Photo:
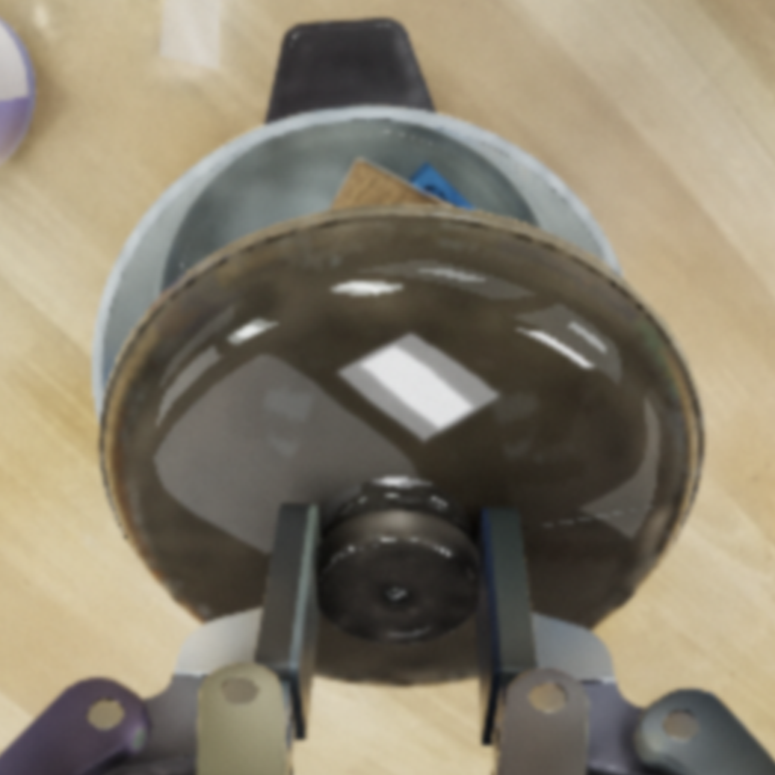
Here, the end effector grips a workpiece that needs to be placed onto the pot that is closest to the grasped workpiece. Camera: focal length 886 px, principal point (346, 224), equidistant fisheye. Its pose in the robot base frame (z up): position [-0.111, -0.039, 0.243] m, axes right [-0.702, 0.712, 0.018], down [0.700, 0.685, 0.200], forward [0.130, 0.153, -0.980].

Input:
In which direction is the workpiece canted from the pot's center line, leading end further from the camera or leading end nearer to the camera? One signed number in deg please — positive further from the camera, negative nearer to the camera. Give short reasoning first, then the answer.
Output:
If it were straight, the workpiece would be seen about 29° from end-on
It's seen about 41° from end-on
Its rear end leans 41 - 29 = 12° further from the camera, so its leading end points nearer to the camera
Answer: -12
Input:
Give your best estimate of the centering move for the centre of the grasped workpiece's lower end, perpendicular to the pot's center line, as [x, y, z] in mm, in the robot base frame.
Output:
[-4.4, -13.3, 0.0]
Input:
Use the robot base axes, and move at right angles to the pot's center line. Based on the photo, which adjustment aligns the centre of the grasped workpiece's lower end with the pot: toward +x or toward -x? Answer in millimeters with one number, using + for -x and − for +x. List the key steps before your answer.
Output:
Move to the right ≈ -4.6 mm, along [-0.79, 0.61, 0.00]
Move further from the camera ≈ -13.2 mm, along [0.61, 0.79, 0.00]
x: -4.6 × -0.79 + -13.2 × 0.61 = -4.4 mm
Answer: 4.4
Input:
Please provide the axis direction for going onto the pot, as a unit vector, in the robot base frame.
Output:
[0.00, 0.00, -1.00]
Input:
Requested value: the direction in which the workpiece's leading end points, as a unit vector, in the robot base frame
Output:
[-0.21, -0.10, -0.97]
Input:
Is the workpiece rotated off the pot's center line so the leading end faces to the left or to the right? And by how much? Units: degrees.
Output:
Right, 6 degrees
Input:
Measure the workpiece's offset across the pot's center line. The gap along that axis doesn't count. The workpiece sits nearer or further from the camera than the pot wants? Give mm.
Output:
Further, 13.2 mm.
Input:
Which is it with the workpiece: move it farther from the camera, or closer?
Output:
Move it closer to the camera, 13.2 mm.
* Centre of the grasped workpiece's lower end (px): (402, 482)
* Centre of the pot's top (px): (367, 389)
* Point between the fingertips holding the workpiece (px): (398, 543)
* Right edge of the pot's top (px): (640, 347)
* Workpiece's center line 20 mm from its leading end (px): (400, 551)
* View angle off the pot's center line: 22 degrees
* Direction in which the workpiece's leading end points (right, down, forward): [0.06, -0.41, 0.91]
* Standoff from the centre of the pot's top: 20.5 mm
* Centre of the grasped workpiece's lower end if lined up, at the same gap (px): (371, 428)
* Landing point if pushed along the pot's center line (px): (395, 440)
